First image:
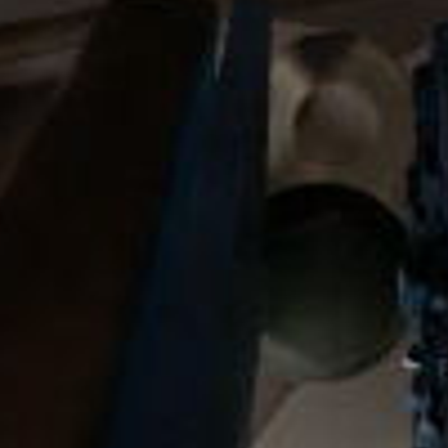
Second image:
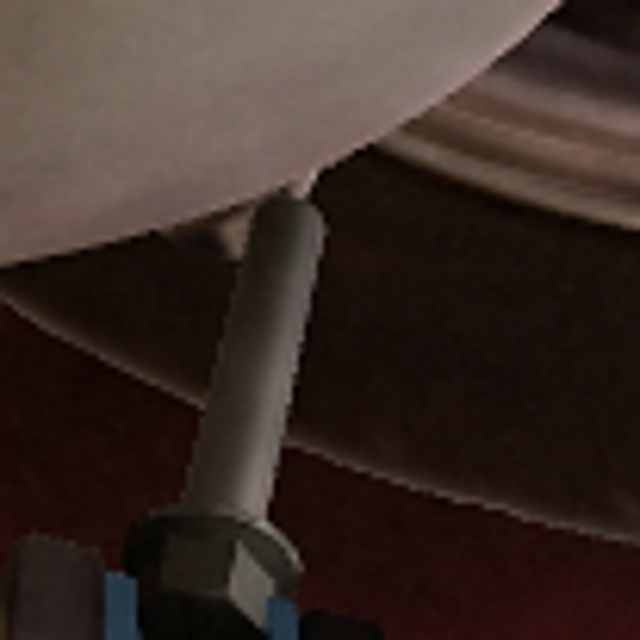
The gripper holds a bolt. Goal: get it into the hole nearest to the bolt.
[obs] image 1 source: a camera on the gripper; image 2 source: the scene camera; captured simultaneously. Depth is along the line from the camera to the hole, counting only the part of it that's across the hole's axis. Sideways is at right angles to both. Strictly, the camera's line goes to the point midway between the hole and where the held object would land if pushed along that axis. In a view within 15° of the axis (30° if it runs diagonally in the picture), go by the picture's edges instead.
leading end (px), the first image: [271, 210]
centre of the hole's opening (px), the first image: [334, 122]
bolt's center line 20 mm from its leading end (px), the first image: [296, 247]
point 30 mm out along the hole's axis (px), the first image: [439, 163]
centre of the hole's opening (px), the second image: [210, 193]
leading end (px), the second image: [289, 218]
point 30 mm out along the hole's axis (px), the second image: [94, 447]
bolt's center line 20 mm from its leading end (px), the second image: [247, 404]
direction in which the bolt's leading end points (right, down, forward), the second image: [0.10, -0.58, 0.81]
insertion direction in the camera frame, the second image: [0.20, -0.53, 0.83]
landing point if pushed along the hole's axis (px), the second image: [307, 174]
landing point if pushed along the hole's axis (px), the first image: [257, 200]
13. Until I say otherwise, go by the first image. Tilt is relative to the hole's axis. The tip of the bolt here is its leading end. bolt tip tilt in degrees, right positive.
6
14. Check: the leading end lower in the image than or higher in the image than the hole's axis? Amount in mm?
6 mm lower
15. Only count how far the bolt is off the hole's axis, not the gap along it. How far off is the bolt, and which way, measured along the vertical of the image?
6 mm toward the bottom
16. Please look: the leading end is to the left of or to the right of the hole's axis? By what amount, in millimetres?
7 mm left
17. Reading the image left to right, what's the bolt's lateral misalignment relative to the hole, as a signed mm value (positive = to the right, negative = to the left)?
-7 mm
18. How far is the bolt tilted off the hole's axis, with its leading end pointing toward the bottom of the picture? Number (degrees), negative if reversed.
1
